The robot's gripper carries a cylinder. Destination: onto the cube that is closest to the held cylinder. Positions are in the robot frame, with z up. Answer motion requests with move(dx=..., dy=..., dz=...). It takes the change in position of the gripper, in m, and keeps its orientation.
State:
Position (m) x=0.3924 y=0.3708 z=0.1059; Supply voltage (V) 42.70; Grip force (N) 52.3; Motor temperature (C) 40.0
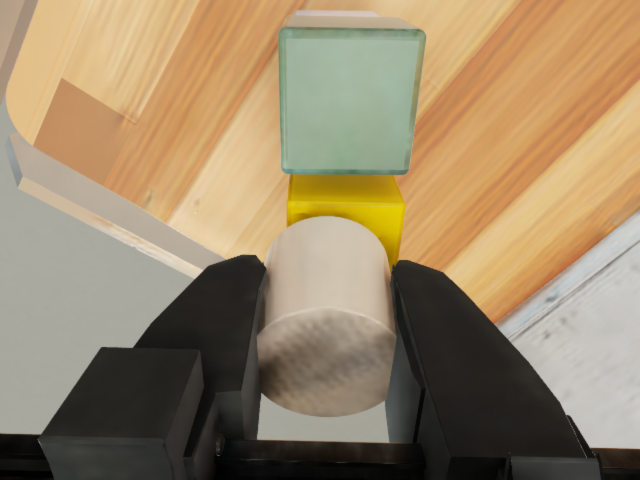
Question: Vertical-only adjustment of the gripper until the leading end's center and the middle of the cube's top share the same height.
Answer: move(dx=0.0000, dy=0.0000, dz=-0.0057)
